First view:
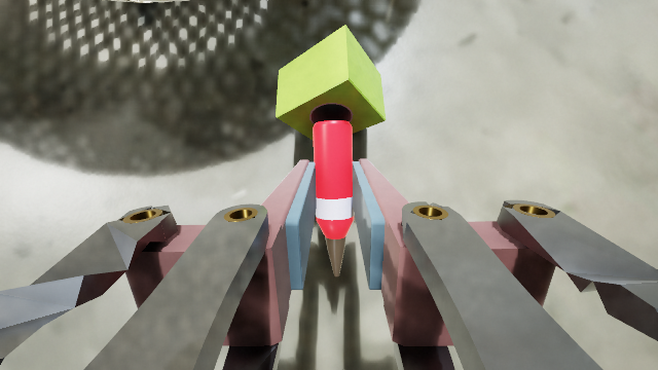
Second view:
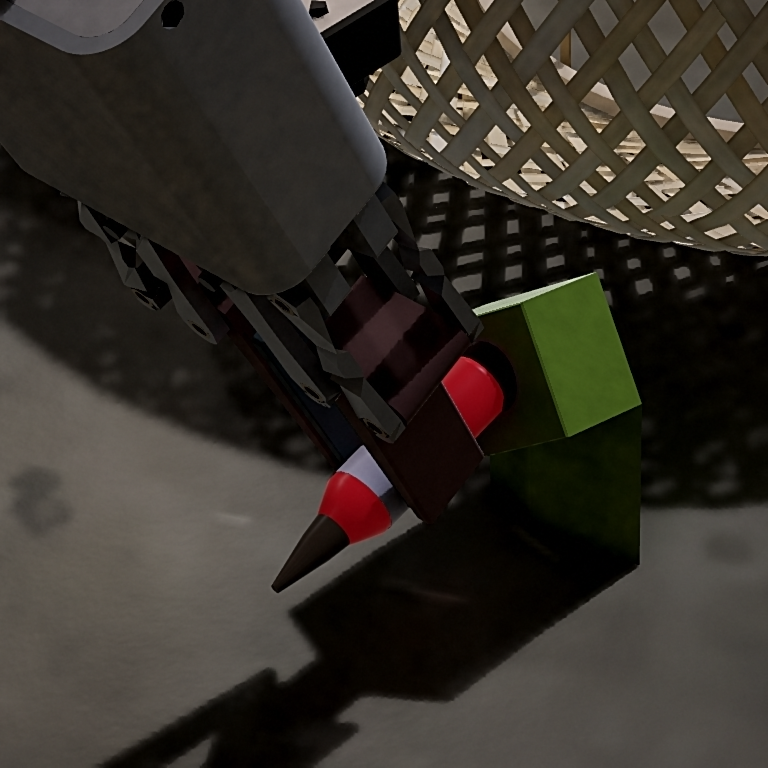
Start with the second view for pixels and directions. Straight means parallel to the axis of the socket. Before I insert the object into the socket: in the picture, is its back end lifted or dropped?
Dropped

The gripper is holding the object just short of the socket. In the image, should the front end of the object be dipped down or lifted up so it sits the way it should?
down

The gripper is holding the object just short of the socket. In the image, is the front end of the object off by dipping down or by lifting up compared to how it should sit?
up

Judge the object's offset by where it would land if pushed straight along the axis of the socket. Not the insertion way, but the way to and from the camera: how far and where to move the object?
0.6 mm farther from the camera

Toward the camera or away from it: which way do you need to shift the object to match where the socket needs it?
Away

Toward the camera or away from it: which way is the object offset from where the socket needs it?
Toward

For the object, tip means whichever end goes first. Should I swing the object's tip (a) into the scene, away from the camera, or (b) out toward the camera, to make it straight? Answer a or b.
a

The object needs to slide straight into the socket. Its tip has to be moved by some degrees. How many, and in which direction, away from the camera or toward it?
18 degrees, away from the camera.
